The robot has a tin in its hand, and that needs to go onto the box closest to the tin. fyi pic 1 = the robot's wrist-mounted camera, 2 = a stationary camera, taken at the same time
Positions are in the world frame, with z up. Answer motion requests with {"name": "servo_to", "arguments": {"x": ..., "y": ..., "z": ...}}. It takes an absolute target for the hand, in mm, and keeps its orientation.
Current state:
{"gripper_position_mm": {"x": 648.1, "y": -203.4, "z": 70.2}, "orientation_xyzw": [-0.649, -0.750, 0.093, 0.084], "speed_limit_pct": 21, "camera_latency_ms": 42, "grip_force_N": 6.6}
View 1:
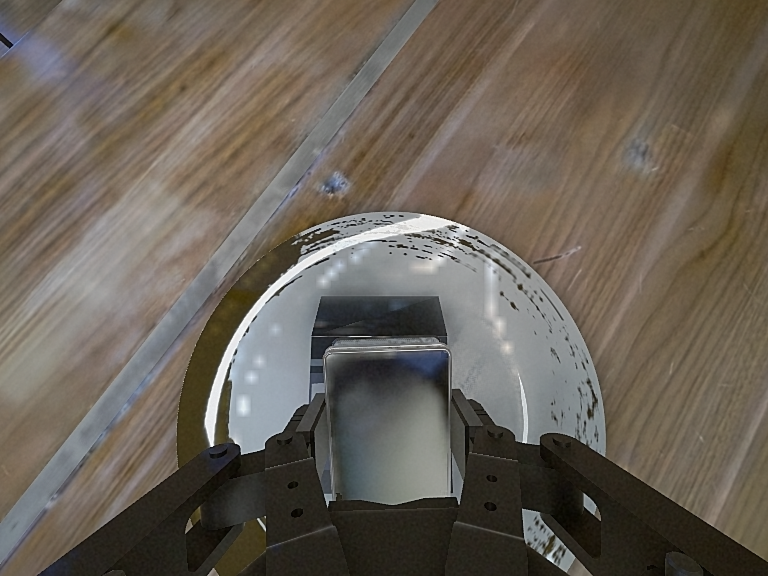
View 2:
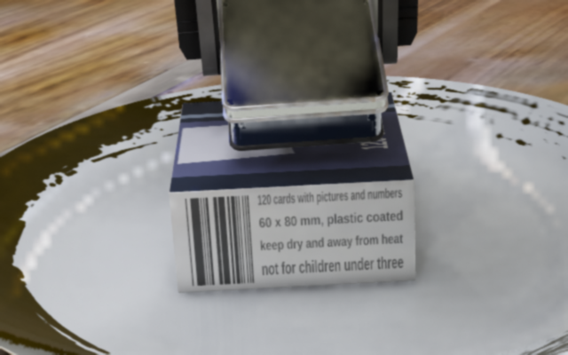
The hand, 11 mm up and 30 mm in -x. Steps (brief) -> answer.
Now at {"x": 648.1, "y": -203.4, "z": 70.2}
Move by {"x": -30.0, "y": 0.0, "z": 11.0}
x: 648.1 - 30.0 = 618.1
y: -203.4 + 0.0 = -203.4
z: 70.2 + 11.0 = 81.2
Final answer: {"name": "servo_to", "arguments": {"x": 618.1, "y": -203.4, "z": 81.2}}
